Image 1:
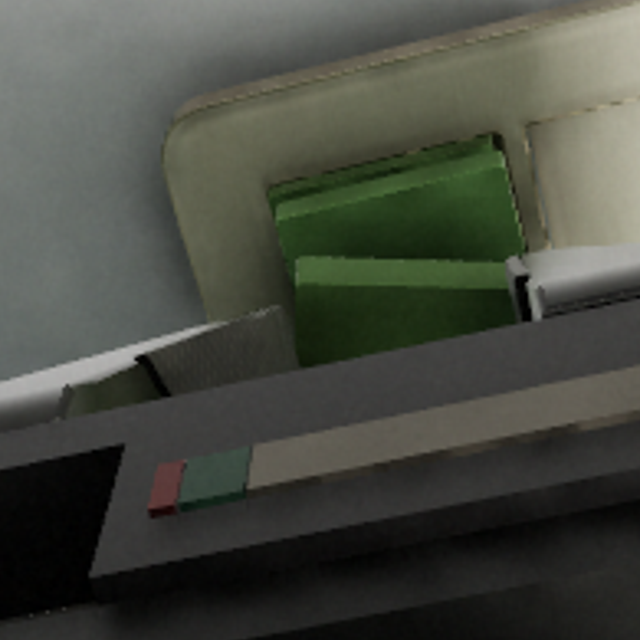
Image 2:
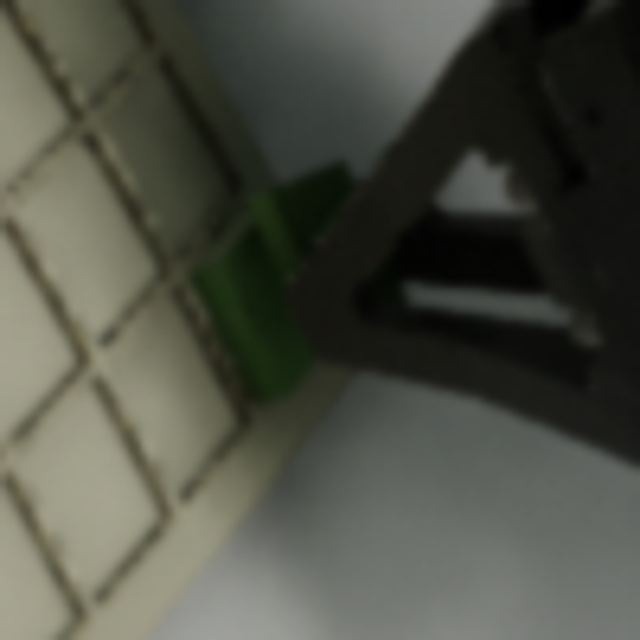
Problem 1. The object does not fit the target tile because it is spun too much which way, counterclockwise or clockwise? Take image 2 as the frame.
clockwise

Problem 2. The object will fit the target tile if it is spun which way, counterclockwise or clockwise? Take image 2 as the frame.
counterclockwise

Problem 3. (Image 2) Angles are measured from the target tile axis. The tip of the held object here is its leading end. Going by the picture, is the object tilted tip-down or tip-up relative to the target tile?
tip-down

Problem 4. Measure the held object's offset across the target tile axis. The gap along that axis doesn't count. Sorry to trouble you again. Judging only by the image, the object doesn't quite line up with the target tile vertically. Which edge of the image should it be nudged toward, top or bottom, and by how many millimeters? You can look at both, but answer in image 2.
Bottom, 3.2 mm

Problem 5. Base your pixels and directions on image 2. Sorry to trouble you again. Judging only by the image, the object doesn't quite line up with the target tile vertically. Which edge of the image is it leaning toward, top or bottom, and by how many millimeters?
Top, 3.2 mm
